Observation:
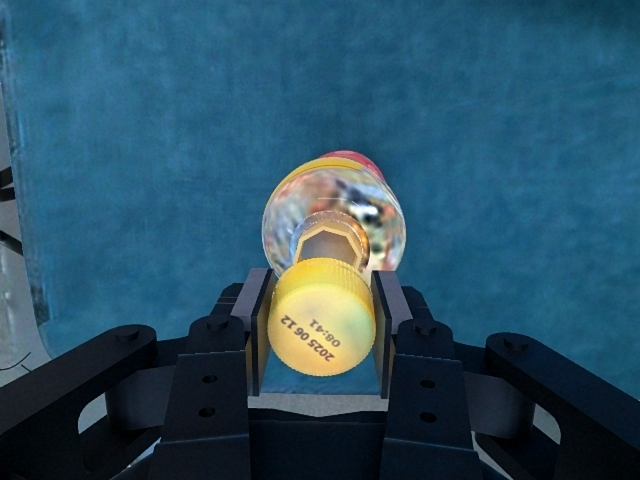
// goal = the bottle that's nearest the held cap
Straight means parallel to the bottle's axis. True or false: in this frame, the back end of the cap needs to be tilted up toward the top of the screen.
True

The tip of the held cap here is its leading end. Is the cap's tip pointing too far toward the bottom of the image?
No

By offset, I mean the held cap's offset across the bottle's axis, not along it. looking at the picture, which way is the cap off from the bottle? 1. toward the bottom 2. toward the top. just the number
1

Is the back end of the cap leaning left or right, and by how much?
Right, 3°

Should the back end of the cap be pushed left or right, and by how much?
Left, 3°

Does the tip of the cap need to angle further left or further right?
Further right
